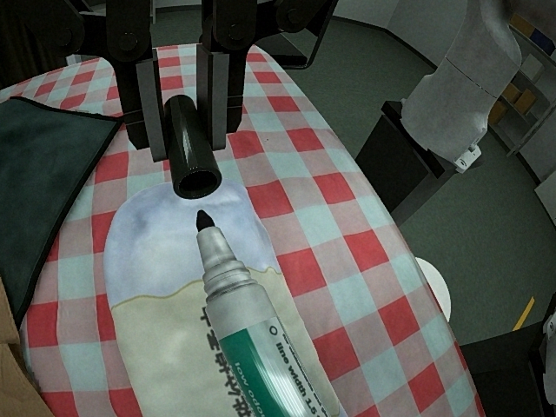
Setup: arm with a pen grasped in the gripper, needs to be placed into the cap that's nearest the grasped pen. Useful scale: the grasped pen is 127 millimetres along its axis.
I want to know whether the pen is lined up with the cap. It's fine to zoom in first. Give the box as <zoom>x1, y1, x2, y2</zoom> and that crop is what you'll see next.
<zoom>70, 110, 280, 320</zoom>
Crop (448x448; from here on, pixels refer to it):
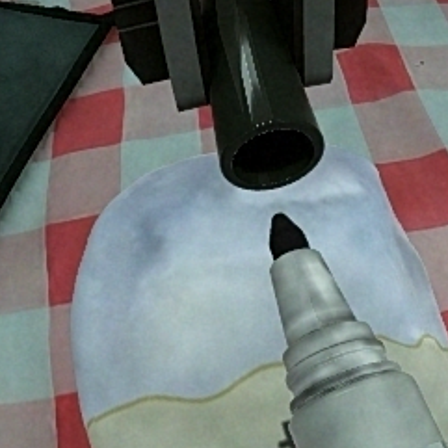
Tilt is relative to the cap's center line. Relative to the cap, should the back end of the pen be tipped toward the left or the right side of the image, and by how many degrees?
Toward the left side, 3 degrees
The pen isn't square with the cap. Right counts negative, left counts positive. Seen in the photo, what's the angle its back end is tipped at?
-3°
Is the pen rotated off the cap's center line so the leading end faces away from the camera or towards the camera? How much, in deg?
away, 1°
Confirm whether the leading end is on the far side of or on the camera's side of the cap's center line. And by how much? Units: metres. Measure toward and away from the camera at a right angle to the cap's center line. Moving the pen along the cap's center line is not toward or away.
camera's side, 0.0028 m
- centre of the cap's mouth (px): (273, 158)
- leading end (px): (278, 215)
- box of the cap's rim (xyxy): [232, 130, 314, 184]
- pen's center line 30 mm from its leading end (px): (361, 426)
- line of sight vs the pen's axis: 58°
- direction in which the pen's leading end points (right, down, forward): [-0.43, -0.79, 0.43]
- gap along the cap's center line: 0.0115 m
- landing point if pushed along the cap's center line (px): (260, 150)
